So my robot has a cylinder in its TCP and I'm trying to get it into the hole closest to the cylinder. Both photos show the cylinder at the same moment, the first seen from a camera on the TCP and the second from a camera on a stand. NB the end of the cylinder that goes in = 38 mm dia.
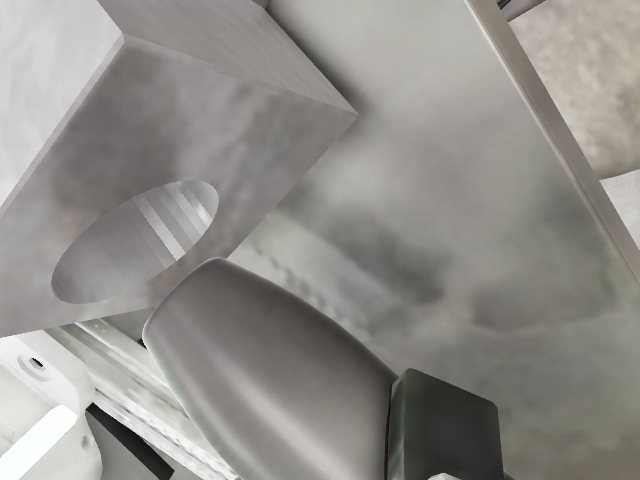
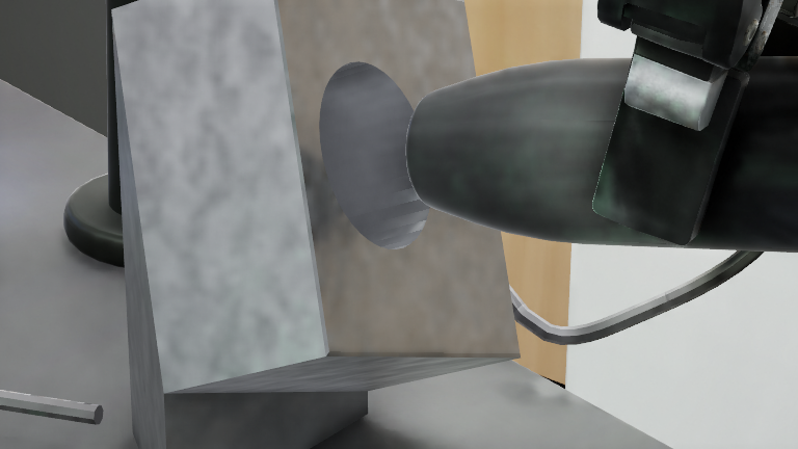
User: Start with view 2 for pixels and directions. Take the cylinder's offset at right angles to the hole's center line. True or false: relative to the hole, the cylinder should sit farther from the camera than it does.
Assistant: True

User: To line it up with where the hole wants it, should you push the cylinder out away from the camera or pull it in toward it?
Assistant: Push out

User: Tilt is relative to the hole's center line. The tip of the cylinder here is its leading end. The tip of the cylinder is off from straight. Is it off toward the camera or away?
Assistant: toward

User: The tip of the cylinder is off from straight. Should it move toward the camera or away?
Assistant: away

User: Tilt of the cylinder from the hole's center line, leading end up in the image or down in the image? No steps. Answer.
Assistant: up

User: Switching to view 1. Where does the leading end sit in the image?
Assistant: (179, 294)

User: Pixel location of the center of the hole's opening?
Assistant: (140, 244)

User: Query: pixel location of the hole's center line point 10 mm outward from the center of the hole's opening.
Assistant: (164, 278)

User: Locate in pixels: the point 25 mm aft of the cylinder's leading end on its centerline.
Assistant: (261, 370)

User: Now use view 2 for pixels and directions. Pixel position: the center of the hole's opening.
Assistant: (377, 155)

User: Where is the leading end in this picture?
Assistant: (430, 149)

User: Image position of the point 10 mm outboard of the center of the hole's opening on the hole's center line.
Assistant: (414, 144)

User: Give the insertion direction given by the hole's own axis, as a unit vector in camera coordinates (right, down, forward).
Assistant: [-0.81, 0.21, 0.54]

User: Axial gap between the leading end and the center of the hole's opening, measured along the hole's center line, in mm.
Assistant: 14.4 mm

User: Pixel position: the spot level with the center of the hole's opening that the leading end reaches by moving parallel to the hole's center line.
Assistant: (376, 164)

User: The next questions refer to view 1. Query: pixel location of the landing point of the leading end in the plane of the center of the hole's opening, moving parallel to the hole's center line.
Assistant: (145, 246)
